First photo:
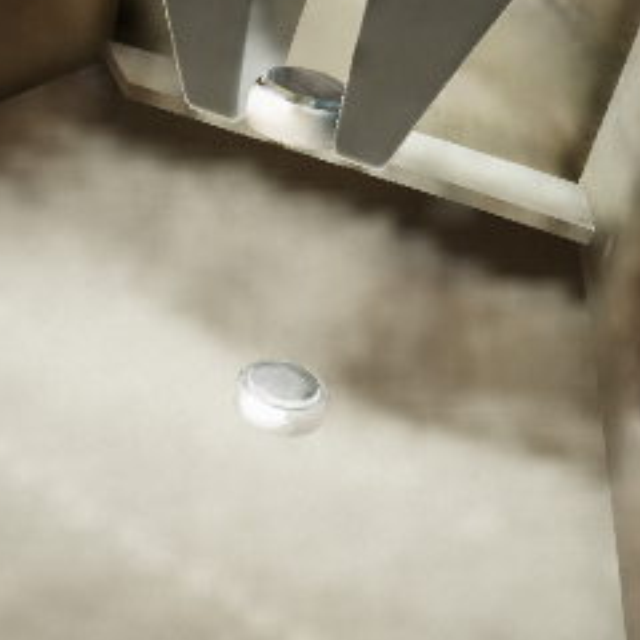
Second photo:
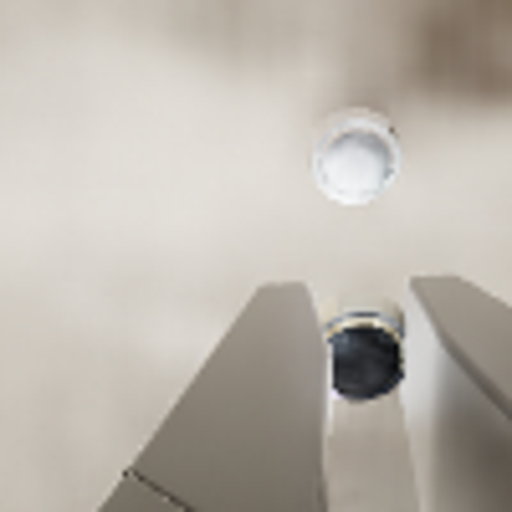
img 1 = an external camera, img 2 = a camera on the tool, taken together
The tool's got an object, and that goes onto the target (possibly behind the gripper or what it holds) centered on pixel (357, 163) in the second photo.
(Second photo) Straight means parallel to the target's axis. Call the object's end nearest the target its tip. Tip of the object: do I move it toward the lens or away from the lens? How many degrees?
Away from the lens, 4°

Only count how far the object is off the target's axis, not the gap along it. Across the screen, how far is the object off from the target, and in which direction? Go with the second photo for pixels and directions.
4 mm to the left

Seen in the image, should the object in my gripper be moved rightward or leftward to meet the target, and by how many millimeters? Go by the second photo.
Rightward, 4 mm

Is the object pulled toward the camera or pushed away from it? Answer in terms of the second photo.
pushed
